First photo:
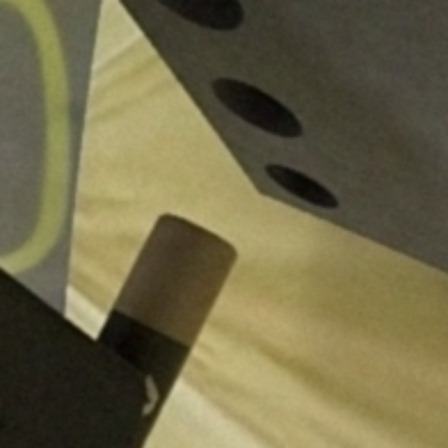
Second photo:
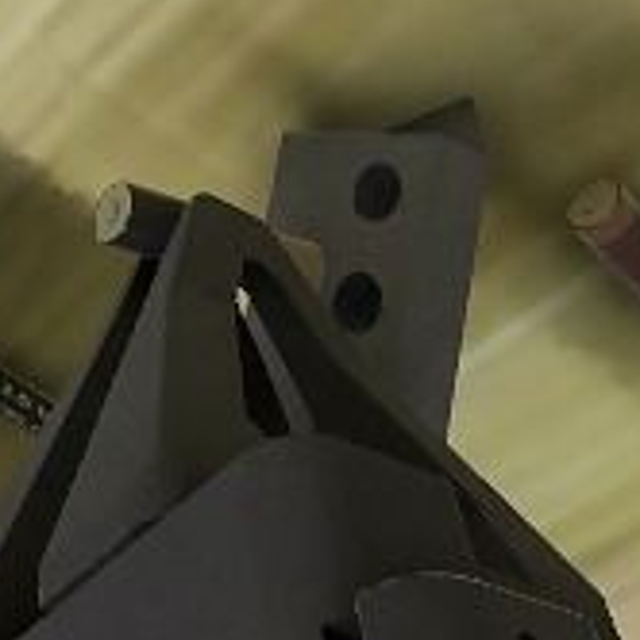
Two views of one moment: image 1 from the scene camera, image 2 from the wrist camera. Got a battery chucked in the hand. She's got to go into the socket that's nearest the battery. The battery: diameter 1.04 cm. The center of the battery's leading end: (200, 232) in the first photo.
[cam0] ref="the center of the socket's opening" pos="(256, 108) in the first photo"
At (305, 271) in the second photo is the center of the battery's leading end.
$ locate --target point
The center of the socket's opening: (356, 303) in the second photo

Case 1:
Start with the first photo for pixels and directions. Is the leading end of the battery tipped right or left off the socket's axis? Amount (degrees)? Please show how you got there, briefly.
Leading end at (200, 232)
10 mm back along its center line: (160, 310)
If it were straight, that would be at (157, 308)
The difference has a component of 3.8 px right
At about 8.84 px/mm, that's 3.8 / 8.84 = 0.4 mm
Its rear end leans asin(0.4 / 10) = 2° that way, so its leading end points left
=> 2° left

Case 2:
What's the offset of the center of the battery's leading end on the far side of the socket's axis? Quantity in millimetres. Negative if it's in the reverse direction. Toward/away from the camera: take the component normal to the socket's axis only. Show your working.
The first photo: leading end at (200, 232), socket at (256, 108)
The second photo: leading end at (305, 271), socket at (356, 303)
Let g be the gap along the axis, d the offset away from the first photo's camera, and s the offset to the right in the first photo
s ≈ 1.6 mm
In the first photo it looks 15.3 mm out along the axis: 0.94 g + 0.34 d = 15.3
In the second photo it looks -3.2 mm across the axis (down is positive): -0.89 d - 0.45 s = -3.2
Solving: g = 15.3 mm, d = 2.8 mm
=> 2.8

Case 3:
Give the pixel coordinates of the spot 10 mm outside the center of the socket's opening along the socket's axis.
(213, 181)

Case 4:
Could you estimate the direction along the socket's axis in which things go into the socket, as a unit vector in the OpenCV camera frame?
[0.48, -0.87, 0.13]

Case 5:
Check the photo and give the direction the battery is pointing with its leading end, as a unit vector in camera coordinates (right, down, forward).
[0.44, -0.89, 0.12]

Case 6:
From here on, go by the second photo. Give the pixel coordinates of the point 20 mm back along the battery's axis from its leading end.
(224, 246)

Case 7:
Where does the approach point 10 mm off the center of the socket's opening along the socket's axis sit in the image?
(321, 294)

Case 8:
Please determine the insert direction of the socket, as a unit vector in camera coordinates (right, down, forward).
[0.70, 0.32, 0.64]

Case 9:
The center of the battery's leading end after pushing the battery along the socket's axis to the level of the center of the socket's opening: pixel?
(359, 286)

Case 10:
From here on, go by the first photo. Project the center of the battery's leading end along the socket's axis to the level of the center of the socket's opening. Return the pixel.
(264, 122)
